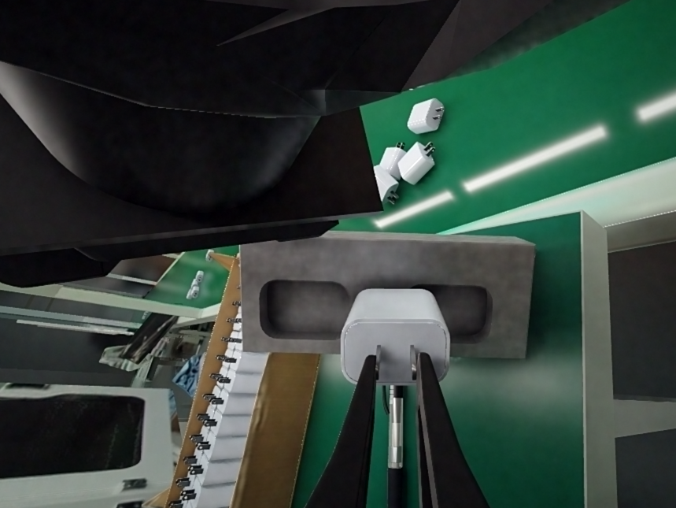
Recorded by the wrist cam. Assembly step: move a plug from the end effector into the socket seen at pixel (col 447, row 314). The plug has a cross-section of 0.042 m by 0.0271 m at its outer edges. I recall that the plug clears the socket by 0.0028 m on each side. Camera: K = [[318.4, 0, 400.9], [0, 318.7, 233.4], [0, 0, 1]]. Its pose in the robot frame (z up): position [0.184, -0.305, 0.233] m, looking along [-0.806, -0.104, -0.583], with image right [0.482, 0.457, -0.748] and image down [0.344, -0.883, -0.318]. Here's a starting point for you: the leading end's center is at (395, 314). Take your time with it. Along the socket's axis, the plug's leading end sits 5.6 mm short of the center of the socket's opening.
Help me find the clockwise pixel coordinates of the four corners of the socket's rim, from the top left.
(404, 283), (494, 286), (489, 344), (402, 342)
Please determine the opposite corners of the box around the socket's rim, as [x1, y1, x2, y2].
[402, 283, 494, 344]
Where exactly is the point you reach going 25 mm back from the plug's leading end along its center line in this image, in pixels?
(395, 333)
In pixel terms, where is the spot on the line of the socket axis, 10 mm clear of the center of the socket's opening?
(451, 321)
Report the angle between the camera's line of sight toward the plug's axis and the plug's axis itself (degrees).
20
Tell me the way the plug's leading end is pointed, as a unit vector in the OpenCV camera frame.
[-0.02, -0.10, 1.00]
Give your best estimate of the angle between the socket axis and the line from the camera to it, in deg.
23
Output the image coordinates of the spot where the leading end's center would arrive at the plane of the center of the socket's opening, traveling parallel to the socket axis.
(395, 310)
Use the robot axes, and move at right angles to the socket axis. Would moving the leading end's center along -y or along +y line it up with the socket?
+y
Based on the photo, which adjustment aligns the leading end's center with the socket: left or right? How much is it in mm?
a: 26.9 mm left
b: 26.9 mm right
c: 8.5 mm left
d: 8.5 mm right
b
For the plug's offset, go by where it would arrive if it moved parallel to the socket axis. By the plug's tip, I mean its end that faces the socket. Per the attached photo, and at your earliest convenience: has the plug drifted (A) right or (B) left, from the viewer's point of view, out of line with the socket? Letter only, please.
B
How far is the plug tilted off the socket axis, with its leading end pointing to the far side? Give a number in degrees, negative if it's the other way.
+2
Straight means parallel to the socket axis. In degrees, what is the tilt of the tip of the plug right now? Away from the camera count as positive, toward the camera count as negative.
+2°
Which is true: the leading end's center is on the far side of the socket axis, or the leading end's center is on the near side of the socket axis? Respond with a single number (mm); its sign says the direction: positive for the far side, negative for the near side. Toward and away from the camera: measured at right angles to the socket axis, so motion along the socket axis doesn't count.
-8.3
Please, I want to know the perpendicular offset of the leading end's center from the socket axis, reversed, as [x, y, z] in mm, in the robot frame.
[13.8, 10.6, -22.2]
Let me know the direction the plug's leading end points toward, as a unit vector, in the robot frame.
[-0.84, -0.03, -0.54]
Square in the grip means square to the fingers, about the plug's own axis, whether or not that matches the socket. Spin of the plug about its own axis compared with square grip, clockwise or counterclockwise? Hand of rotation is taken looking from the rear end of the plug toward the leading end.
Counterclockwise
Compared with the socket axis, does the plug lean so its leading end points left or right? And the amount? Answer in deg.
1° left
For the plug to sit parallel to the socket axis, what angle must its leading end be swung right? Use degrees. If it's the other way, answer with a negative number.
+1
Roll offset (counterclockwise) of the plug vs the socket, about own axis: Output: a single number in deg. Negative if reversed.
+1
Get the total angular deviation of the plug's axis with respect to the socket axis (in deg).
2
